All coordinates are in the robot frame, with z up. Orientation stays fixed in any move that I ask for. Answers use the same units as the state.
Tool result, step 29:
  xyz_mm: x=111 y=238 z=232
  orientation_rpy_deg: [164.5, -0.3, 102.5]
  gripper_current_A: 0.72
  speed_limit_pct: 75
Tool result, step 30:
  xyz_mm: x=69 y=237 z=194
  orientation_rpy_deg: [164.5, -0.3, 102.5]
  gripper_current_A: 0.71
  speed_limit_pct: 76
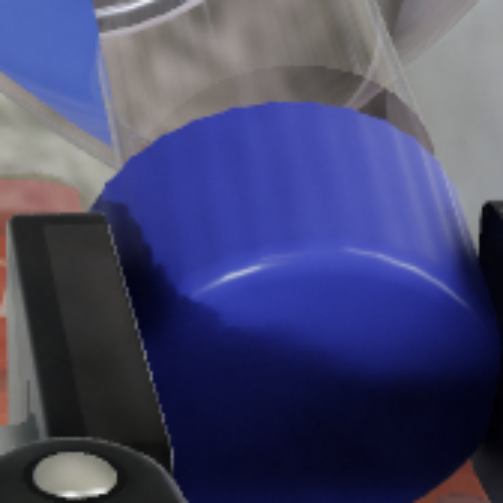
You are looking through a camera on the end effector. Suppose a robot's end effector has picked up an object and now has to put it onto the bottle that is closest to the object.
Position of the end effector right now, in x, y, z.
x=69 y=237 z=194

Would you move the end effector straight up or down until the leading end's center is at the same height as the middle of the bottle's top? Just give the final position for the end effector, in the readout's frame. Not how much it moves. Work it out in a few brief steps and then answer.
Now at x=69 y=237 z=194
Move by x=0 y=0 z=-7
x: 69 + 0 = 69
y: 237 + 0 = 237
z: 194 - 7 = 187
So: x=69 y=237 z=187

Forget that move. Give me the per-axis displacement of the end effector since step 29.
x=-42 y=-1 z=-38
